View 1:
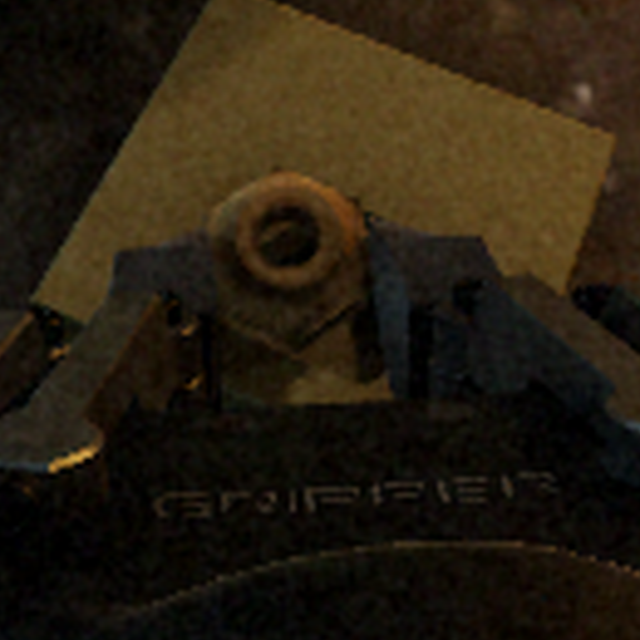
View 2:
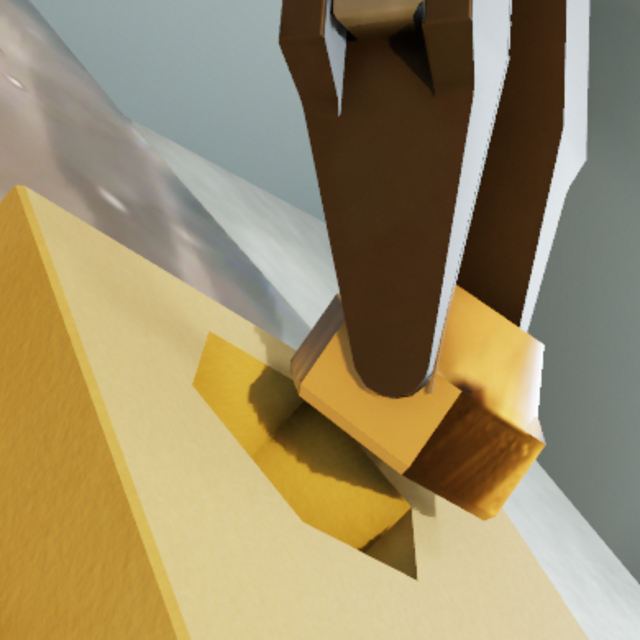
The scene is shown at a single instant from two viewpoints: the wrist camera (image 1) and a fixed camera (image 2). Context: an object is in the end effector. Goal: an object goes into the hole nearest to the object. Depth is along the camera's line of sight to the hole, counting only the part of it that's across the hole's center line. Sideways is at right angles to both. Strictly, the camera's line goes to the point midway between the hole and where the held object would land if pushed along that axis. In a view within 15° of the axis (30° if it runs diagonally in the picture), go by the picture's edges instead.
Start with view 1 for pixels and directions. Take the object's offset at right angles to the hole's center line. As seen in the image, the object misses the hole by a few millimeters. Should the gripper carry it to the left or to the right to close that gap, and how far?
To the right, 10.5 mm

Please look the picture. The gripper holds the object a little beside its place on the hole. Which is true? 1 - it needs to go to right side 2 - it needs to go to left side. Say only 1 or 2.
1

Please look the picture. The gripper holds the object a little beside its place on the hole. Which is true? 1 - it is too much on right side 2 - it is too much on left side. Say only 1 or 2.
2

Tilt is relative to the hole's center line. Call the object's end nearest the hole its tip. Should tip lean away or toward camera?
toward

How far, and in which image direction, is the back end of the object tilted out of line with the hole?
2° to the left

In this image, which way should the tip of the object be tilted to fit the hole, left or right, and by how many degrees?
Left, 2 degrees
